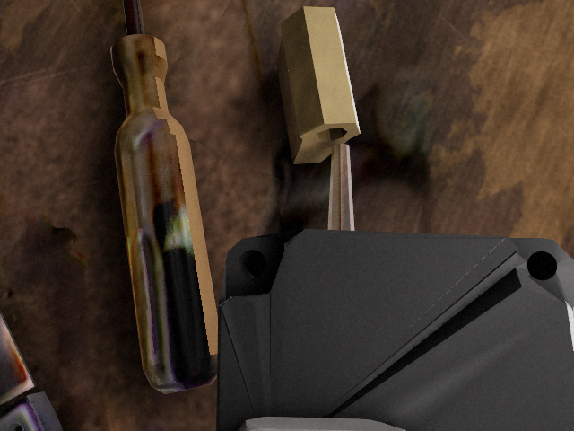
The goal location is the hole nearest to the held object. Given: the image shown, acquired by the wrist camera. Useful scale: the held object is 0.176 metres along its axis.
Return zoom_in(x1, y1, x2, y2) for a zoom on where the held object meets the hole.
zoom_in(250, 80, 390, 220)
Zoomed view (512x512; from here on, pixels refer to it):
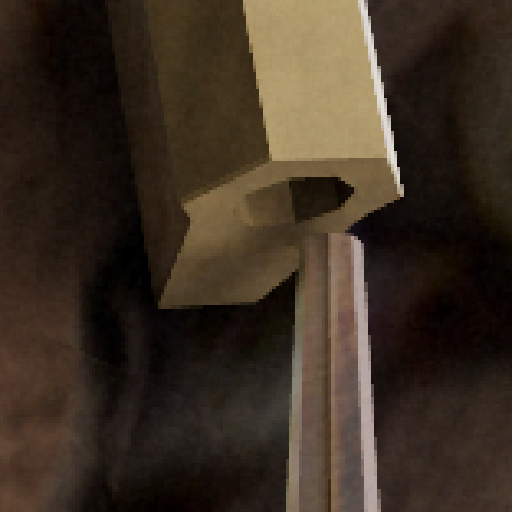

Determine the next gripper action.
Tilt the held object's rear end 10 deg right, pivoting on its leading end. Shift the held object 2.7 mm left and 3.7 mm closer to the camera. Then push it straight in.

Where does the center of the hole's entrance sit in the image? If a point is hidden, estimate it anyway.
[293, 201]

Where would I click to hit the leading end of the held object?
[330, 243]

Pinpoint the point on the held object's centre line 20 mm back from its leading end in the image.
[331, 447]

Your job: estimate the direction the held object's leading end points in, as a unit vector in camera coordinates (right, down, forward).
[0.02, -0.98, 0.21]

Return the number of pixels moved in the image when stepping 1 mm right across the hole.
10.7

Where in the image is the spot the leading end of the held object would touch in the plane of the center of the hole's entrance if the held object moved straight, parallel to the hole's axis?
[324, 209]
